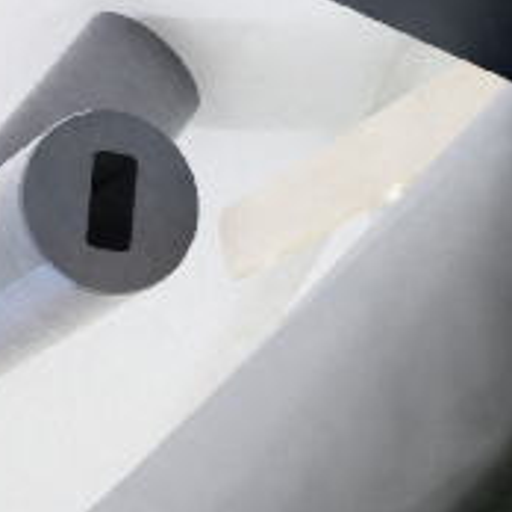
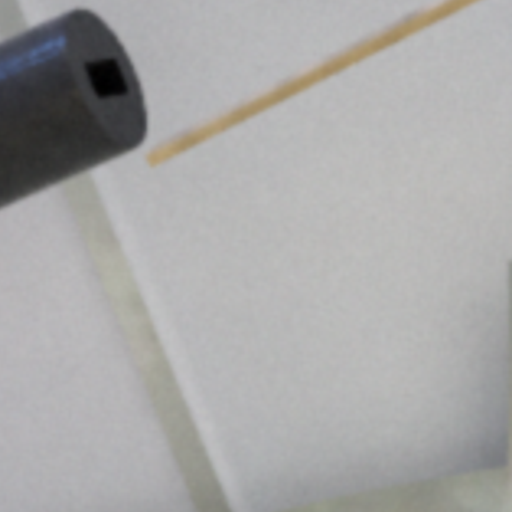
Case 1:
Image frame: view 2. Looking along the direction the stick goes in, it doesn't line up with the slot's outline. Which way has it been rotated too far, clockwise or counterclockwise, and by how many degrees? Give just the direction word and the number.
counterclockwise 13

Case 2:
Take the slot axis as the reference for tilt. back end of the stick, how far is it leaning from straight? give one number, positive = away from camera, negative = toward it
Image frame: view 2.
-2°

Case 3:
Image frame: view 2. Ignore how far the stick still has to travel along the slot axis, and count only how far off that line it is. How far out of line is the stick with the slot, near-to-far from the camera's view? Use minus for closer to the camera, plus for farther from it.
-3.1 mm

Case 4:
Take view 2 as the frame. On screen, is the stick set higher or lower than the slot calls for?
lower

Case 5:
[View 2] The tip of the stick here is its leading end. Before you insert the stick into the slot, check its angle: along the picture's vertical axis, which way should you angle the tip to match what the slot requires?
Up

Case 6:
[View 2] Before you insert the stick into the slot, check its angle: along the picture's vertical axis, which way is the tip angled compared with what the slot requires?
Down

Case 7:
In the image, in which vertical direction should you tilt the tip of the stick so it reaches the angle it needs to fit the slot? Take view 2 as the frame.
Up
